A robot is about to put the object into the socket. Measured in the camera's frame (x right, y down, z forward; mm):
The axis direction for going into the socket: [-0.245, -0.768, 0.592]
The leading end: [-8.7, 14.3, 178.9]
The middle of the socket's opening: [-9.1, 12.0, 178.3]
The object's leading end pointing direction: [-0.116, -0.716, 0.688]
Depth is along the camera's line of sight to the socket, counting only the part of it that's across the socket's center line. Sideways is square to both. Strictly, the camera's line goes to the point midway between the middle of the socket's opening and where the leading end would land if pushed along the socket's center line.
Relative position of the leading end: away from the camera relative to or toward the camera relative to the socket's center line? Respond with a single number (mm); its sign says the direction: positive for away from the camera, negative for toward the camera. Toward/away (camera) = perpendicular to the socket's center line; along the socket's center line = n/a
1.9
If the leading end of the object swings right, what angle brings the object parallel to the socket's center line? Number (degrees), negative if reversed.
-7
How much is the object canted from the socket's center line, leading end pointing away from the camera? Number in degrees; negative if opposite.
7
